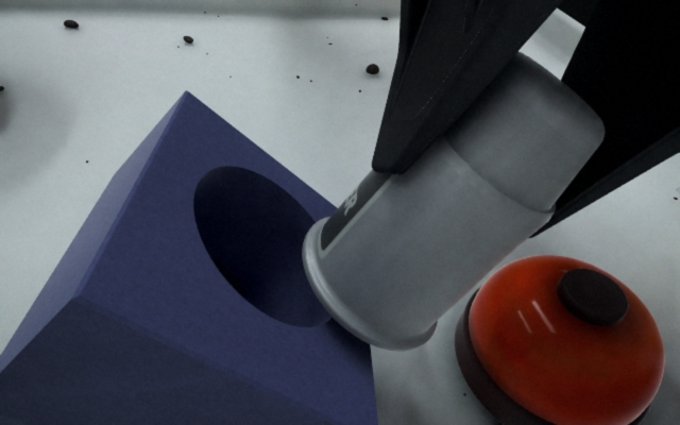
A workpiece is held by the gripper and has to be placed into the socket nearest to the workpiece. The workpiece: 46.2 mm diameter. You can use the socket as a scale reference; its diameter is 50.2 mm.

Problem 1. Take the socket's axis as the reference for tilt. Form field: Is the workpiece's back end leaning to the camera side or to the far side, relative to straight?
The back end leans 9° to the camera side.

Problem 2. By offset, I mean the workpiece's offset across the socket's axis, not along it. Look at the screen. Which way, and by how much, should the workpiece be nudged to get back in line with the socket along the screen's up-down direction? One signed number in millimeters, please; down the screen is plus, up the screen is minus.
-24.6 mm

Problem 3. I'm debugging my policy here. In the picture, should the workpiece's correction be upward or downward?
Upward

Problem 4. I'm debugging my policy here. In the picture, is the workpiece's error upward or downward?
Downward

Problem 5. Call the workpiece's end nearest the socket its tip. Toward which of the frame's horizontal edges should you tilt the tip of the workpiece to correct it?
Toward the top edge

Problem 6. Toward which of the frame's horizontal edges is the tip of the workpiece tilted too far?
Toward the bottom edge

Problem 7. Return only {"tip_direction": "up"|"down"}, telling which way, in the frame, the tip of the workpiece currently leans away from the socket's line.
{"tip_direction": "down"}

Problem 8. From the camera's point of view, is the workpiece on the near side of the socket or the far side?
The far side.

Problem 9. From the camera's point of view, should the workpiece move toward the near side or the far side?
Toward the near side.

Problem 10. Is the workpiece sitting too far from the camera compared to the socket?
Yes
